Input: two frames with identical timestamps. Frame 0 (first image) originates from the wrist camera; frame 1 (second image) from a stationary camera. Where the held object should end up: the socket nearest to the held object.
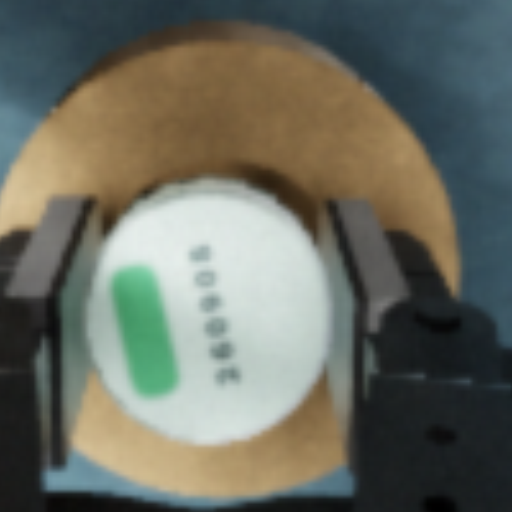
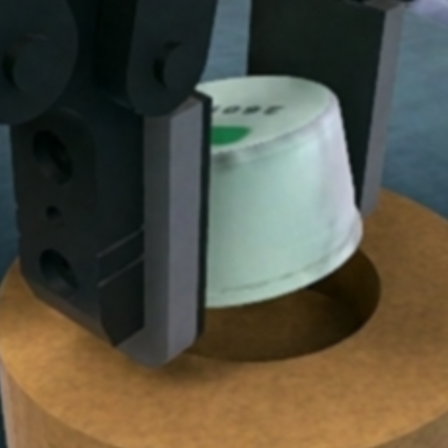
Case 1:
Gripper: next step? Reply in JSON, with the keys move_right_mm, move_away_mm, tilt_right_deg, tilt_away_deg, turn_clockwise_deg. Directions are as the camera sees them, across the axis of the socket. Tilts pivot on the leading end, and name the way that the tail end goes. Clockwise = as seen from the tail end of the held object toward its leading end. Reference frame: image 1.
{"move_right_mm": 2.2, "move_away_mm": 0.3, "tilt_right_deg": 1, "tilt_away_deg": 11, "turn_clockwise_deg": 0}
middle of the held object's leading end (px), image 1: (209, 291)
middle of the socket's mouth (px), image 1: (223, 277)
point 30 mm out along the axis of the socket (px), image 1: (228, 358)
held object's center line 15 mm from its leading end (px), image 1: (207, 310)
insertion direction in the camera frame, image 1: [-0.01, -0.12, 0.99]
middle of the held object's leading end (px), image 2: (243, 247)
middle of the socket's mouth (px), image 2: (254, 282)
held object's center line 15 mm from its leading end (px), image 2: (225, 148)
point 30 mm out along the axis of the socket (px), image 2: (255, 92)
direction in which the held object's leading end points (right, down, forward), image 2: [0.14, 0.93, 0.33]
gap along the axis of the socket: 7 mm
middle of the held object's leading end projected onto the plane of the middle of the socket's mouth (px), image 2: (243, 288)
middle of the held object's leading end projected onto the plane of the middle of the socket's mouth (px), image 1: (208, 275)
